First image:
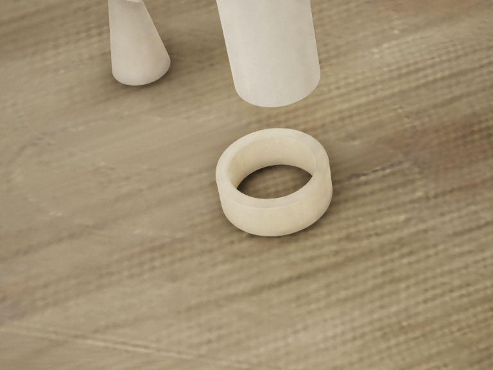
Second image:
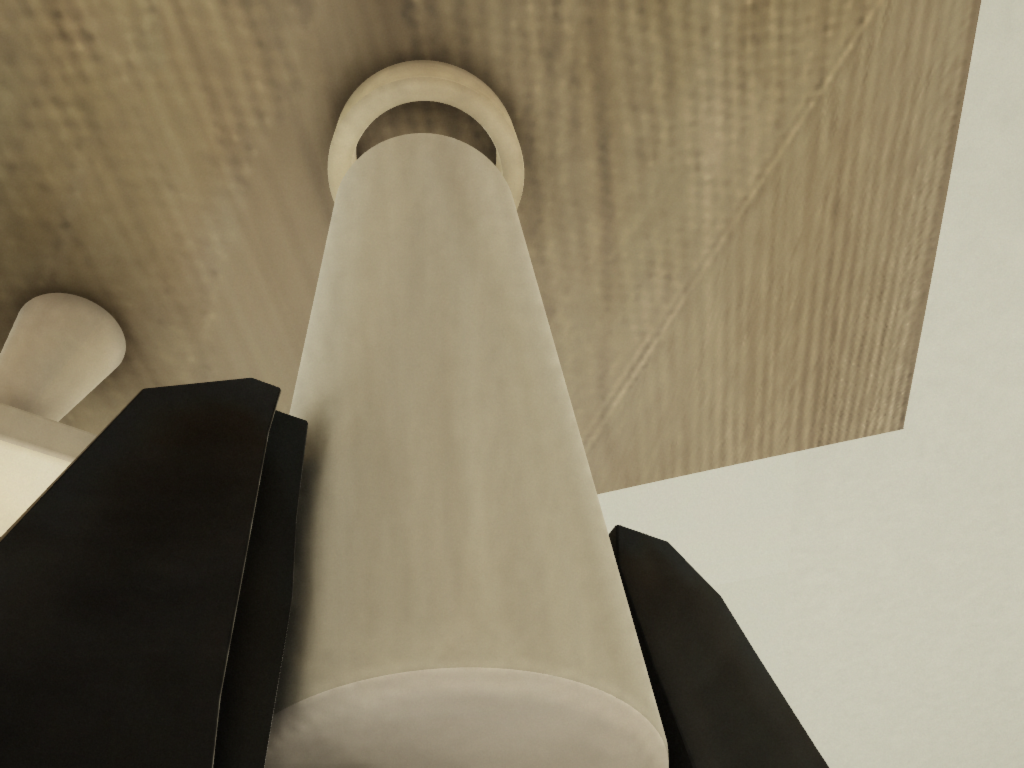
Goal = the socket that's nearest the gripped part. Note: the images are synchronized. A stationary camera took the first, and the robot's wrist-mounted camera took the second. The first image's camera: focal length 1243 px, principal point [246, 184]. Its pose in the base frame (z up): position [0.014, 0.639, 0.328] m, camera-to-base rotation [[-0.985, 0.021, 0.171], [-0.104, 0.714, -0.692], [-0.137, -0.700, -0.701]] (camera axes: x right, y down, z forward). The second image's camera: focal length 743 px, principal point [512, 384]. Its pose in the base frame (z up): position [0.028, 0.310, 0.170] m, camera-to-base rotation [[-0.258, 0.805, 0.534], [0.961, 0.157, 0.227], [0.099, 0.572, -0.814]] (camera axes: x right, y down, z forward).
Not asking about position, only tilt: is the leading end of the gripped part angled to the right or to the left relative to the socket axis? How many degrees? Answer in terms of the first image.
0.9° right
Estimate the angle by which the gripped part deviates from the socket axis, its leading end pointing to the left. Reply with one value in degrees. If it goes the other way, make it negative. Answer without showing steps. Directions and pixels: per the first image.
-0.9
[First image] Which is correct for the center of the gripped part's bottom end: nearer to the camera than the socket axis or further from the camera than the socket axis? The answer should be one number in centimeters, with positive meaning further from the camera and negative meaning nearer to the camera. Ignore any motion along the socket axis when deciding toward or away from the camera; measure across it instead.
0.04
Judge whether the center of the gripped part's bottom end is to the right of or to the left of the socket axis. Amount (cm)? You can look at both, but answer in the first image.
0.70 cm right
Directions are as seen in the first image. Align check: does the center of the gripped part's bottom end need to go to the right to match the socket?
no
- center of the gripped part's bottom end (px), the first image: [277, 78]
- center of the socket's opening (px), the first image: [271, 165]
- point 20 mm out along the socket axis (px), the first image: [264, 124]
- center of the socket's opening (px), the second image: [427, 180]
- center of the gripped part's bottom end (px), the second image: [426, 223]
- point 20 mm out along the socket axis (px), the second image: [428, 217]
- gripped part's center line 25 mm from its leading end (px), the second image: [425, 299]
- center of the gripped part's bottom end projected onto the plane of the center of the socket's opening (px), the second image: [425, 147]
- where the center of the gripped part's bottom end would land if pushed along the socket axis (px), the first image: [290, 161]
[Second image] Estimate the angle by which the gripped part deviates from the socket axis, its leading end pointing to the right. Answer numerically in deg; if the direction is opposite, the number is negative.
0.5
